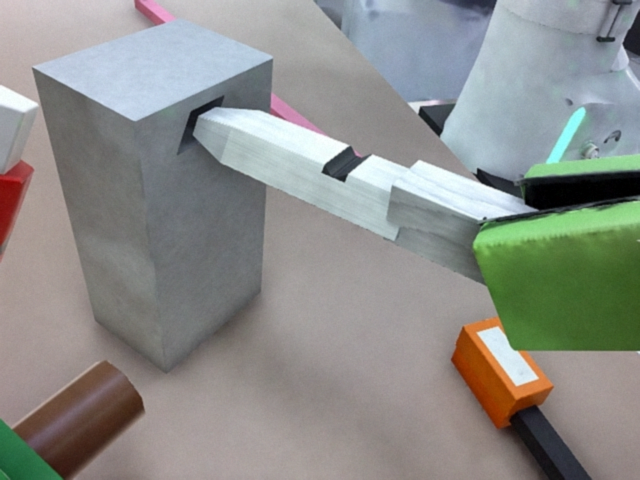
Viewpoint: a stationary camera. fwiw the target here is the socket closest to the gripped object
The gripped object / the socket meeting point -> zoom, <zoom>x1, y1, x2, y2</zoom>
<zoom>120, 0, 380, 260</zoom>
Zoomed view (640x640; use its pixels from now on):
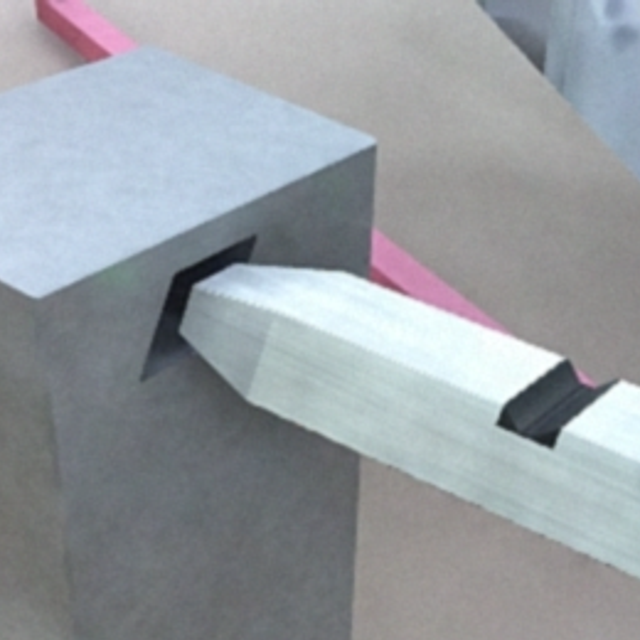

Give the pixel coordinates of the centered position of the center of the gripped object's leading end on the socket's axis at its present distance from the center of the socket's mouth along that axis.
[205, 310]

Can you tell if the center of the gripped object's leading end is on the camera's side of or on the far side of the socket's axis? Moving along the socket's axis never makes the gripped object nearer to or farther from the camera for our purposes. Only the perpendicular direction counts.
camera's side

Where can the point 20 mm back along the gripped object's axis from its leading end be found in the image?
[361, 362]

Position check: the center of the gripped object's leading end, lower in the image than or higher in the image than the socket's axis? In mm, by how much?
1.2 mm higher

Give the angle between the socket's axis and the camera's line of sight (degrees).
52

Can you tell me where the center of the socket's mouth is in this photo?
[199, 307]

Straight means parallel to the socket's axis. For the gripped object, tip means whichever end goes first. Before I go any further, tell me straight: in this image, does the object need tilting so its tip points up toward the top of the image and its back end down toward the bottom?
Yes

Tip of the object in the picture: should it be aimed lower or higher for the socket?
higher

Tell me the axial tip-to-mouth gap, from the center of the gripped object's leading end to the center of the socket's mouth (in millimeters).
0.9

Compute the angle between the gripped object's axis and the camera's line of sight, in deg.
51

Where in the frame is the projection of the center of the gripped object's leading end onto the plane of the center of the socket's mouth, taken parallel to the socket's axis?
[199, 294]

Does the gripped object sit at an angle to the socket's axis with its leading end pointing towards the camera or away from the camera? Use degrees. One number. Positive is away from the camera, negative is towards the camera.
+1

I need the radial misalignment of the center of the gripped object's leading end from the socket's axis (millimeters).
1.5
